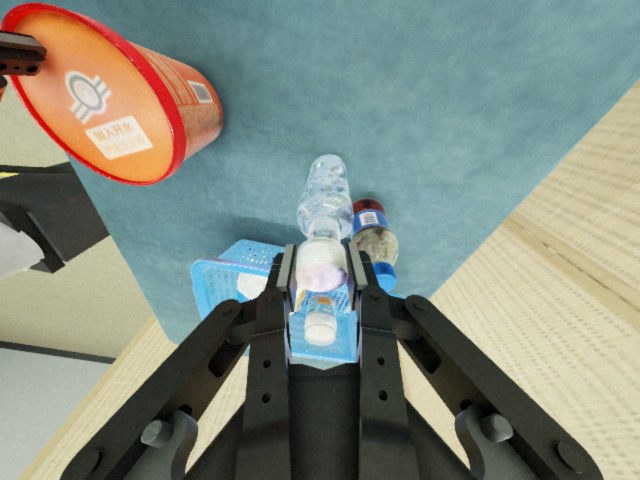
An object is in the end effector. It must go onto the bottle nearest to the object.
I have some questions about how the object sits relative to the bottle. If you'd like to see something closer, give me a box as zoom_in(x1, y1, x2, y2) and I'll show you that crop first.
zoom_in(280, 180, 380, 280)
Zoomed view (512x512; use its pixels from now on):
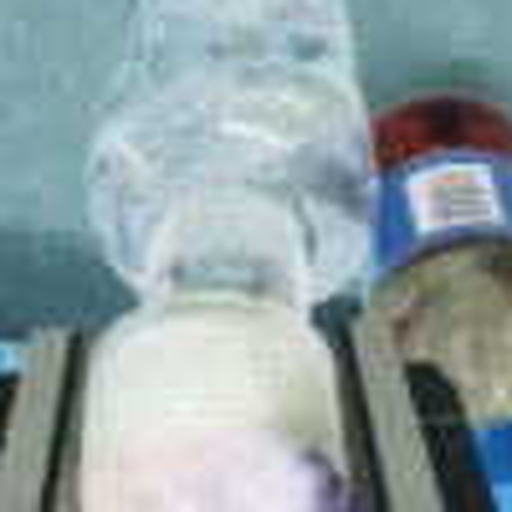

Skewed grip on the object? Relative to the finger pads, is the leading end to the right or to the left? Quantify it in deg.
0°

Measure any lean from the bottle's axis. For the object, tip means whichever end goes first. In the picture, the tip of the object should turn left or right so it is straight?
right

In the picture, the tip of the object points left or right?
left

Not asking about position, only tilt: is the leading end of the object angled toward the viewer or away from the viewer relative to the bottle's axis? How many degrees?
7° toward

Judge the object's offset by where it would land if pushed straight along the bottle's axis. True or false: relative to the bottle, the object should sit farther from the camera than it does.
True

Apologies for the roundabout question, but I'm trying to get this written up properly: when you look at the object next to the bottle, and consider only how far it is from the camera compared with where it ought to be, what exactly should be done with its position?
Move it farther from the camera

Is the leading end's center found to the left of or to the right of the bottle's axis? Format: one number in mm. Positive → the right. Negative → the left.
-1.1
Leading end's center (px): (211, 379)
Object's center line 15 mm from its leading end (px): (213, 473)
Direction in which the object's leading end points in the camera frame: [-0.02, -0.70, 0.71]
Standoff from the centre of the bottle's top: 25.9 mm
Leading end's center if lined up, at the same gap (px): (215, 427)
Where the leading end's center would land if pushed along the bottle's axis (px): (220, 267)
